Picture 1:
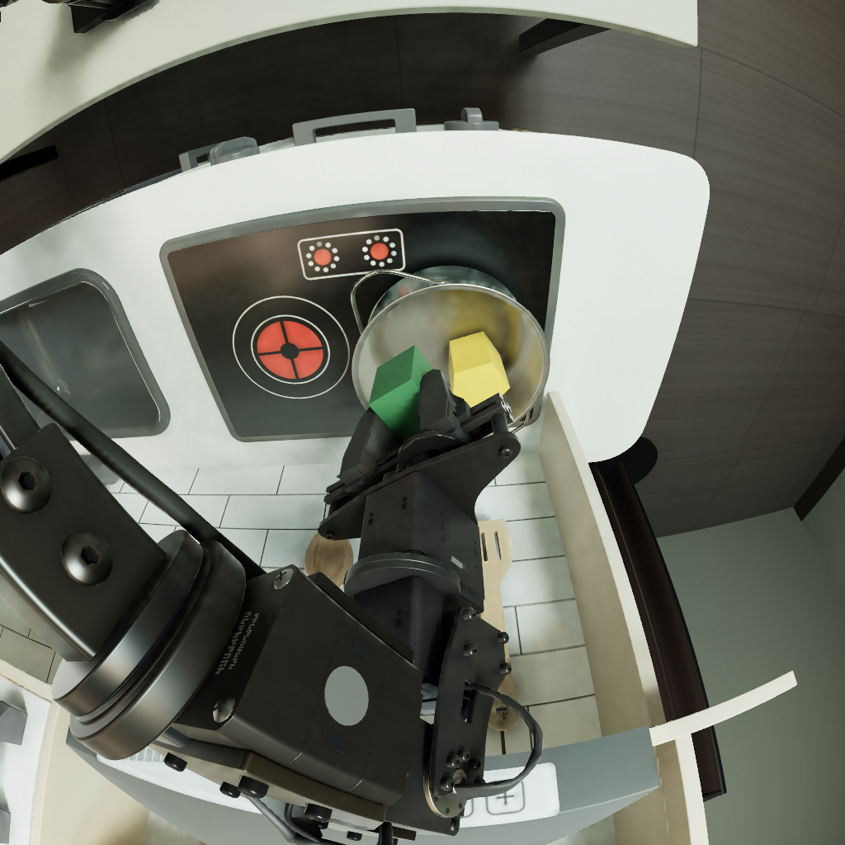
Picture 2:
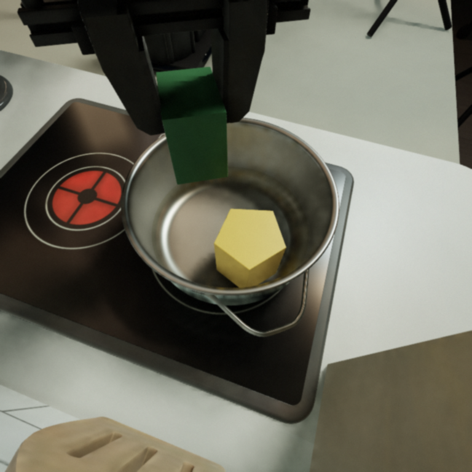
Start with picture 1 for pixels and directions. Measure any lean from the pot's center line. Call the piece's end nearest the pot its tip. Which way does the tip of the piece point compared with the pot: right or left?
Right
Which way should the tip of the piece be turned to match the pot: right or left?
Left
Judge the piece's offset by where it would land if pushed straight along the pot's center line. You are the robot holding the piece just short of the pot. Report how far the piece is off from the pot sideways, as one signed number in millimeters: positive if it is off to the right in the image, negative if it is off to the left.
-21.6 mm
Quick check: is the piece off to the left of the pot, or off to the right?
It's off to the left.
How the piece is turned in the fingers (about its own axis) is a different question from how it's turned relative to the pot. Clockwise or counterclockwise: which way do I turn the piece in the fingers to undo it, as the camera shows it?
counterclockwise
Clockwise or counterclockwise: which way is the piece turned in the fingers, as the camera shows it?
clockwise
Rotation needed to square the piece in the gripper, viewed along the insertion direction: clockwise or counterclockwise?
Counterclockwise
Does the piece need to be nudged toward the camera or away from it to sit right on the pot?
Away from it
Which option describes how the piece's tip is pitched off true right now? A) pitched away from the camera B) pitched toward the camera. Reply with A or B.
A
